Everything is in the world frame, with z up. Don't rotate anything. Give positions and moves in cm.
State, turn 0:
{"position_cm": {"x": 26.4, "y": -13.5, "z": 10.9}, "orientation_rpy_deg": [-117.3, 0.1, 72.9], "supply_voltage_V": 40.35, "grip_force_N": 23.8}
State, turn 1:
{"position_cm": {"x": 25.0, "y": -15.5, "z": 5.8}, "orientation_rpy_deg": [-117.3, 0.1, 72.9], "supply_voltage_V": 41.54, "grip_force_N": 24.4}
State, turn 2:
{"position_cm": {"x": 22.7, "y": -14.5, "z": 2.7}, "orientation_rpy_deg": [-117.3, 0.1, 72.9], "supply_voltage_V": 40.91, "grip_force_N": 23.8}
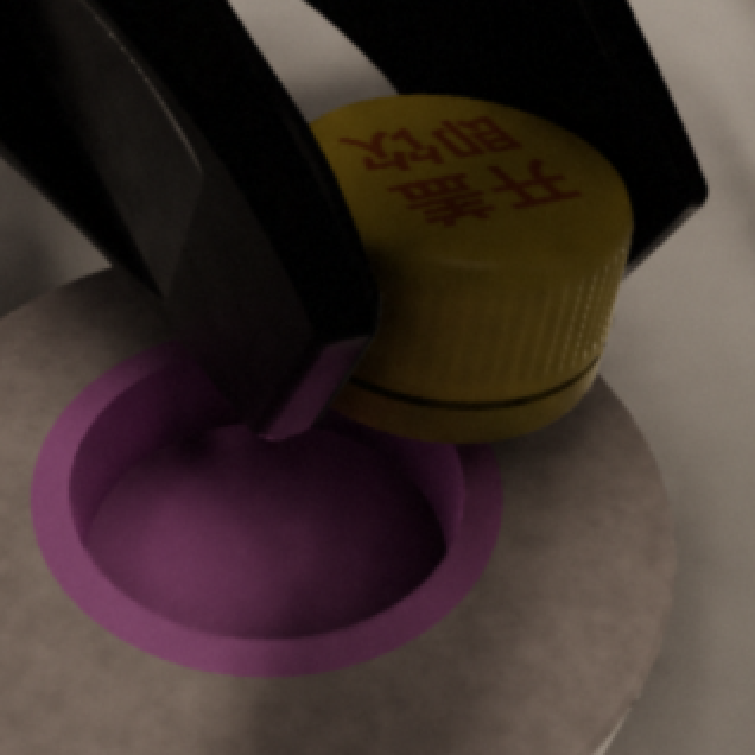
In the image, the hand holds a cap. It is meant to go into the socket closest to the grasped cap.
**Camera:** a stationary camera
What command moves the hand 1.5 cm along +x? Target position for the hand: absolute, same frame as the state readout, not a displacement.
{"x": 24.2, "y": -14.5, "z": 2.7}
